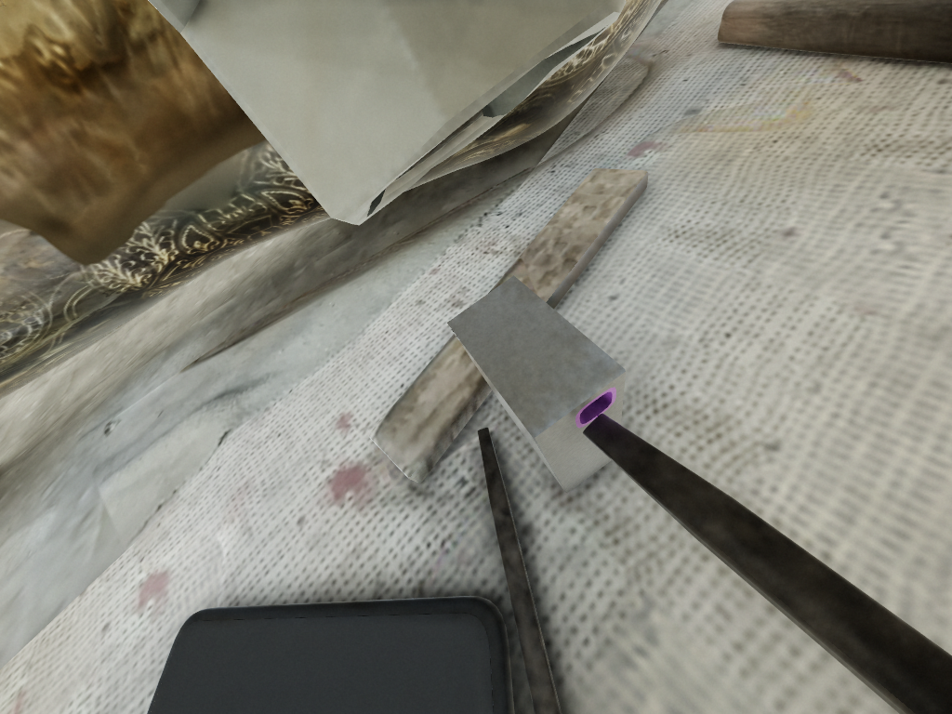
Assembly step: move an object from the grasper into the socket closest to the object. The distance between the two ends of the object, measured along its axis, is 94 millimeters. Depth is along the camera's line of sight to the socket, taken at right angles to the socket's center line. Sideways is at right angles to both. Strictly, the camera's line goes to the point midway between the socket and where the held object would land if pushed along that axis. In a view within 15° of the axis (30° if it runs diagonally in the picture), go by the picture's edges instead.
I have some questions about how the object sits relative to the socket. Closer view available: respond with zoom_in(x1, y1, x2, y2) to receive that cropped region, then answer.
zoom_in(530, 320, 740, 530)
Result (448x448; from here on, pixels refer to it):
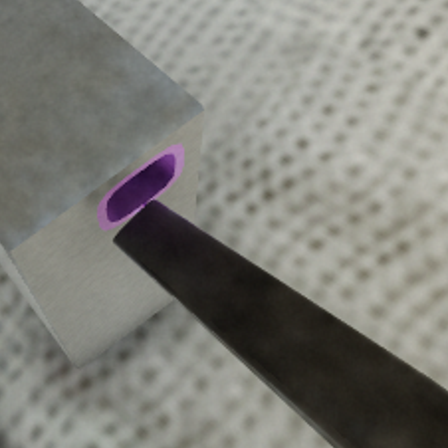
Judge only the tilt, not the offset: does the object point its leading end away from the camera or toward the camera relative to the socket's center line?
away
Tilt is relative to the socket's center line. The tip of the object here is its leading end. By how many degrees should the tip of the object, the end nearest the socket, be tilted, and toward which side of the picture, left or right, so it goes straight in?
9° to the right
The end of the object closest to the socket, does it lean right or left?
It leans left.
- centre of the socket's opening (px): (141, 189)
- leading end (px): (134, 220)
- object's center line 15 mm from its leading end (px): (262, 322)
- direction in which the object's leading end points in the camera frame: [-0.56, -0.49, 0.67]
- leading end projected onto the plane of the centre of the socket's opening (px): (117, 202)
